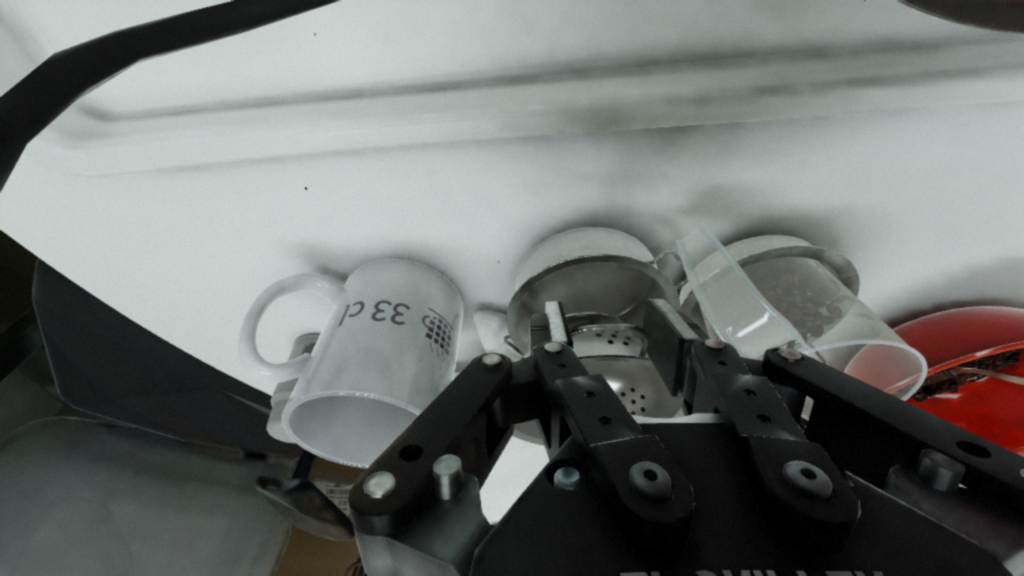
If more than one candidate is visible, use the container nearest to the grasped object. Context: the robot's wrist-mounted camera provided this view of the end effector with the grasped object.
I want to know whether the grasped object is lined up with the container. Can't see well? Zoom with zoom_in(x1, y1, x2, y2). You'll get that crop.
zoom_in(390, 130, 760, 500)
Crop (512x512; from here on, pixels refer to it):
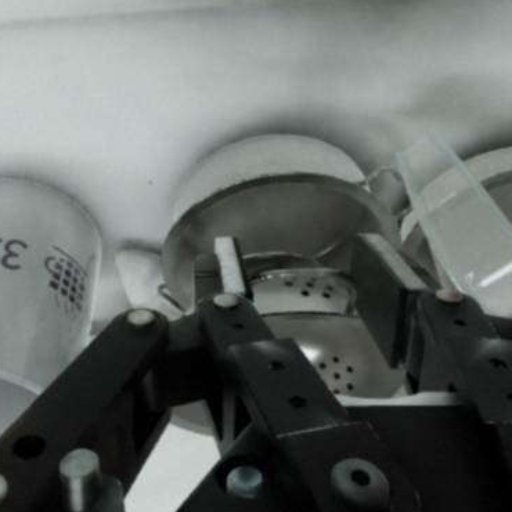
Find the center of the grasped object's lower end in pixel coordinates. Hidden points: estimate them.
(265, 294)
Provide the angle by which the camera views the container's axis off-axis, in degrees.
48
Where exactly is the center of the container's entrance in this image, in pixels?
(278, 265)
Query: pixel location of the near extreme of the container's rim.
(267, 184)
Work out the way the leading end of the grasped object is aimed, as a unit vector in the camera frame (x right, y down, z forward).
[0.00, -0.75, 0.66]
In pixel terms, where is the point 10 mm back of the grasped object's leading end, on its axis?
(268, 316)
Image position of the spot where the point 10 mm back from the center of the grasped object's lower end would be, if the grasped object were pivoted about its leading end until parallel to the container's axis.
(268, 314)
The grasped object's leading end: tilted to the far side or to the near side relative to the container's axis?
Near side
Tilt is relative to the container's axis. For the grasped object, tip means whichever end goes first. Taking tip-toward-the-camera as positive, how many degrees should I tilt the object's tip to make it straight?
-6 degrees
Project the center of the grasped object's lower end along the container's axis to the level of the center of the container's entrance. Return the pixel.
(261, 268)
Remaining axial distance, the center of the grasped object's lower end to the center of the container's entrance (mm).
14.6 mm
